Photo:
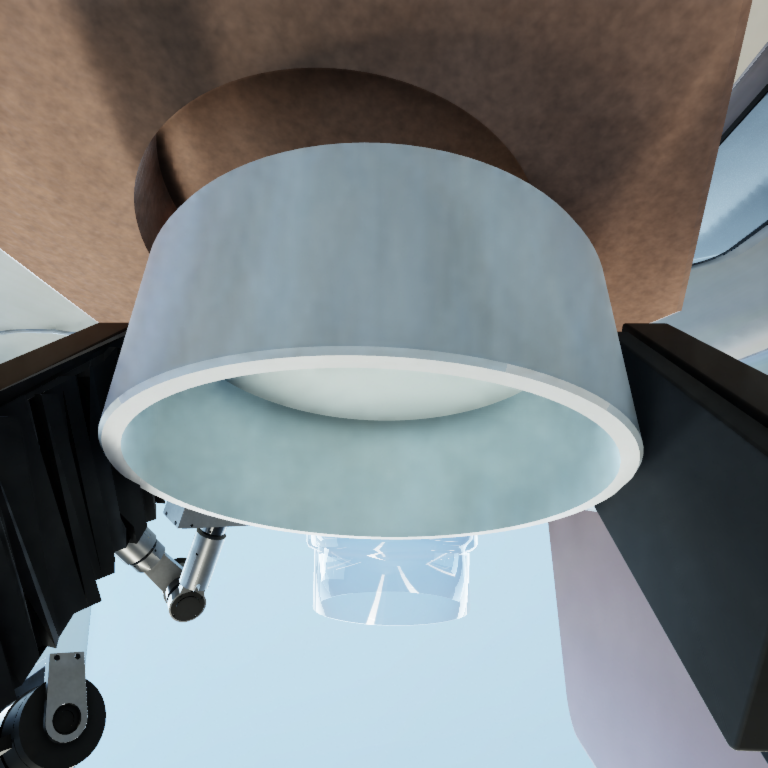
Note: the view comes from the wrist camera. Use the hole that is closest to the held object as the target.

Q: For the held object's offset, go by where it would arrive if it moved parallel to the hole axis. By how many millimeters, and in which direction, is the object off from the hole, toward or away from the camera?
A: 7.0 mm toward the camera
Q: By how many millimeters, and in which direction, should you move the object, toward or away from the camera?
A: 7.0 mm away from the camera
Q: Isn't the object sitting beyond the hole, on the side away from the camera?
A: No
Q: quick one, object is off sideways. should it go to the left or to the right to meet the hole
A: to the left
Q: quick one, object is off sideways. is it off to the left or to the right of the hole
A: to the right
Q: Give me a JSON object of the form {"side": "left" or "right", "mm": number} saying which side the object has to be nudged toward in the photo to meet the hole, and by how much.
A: {"side": "left", "mm": 7.0}
